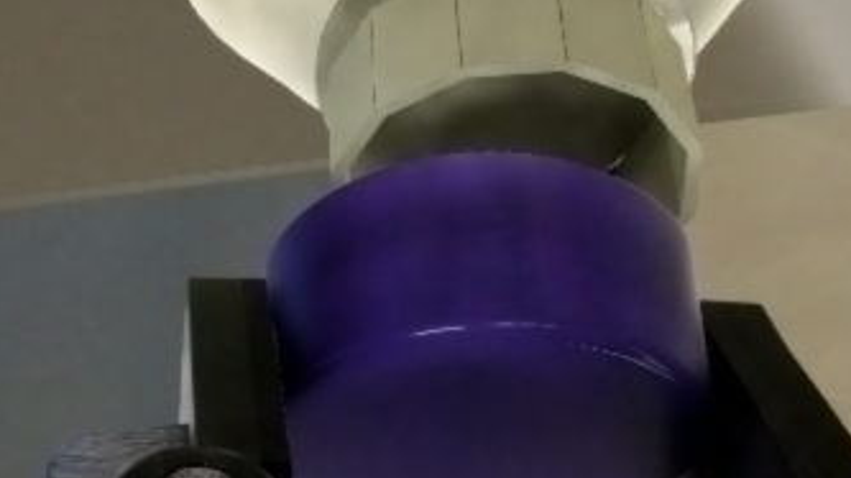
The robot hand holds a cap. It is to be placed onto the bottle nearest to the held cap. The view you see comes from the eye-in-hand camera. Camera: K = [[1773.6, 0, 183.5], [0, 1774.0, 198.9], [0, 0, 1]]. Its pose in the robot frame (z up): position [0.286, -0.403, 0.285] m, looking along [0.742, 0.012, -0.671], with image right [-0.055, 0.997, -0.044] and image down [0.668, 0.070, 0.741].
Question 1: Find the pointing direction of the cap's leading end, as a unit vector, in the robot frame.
[-0.14, -0.03, -0.99]
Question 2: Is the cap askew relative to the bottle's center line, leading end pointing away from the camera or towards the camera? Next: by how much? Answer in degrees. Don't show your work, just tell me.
Towards, 8°
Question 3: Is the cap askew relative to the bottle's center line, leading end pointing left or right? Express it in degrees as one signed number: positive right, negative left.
1
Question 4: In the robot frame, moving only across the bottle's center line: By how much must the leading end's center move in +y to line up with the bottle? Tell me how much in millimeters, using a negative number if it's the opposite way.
4.9
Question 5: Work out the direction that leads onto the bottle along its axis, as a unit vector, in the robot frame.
[0.00, 0.00, -1.00]
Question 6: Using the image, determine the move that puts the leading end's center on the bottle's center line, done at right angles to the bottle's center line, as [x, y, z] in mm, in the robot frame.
[-0.8, 4.9, 0.0]
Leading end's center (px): [470, 277]
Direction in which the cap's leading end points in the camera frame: [0.02, -0.83, 0.56]
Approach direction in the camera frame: [0.04, -0.74, 0.67]
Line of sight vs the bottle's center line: 48°
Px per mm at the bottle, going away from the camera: 6.8
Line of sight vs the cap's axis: 59°
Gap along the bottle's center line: 10.3 mm
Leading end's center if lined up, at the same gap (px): [523, 275]
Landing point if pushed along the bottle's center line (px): [463, 196]
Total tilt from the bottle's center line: 8°
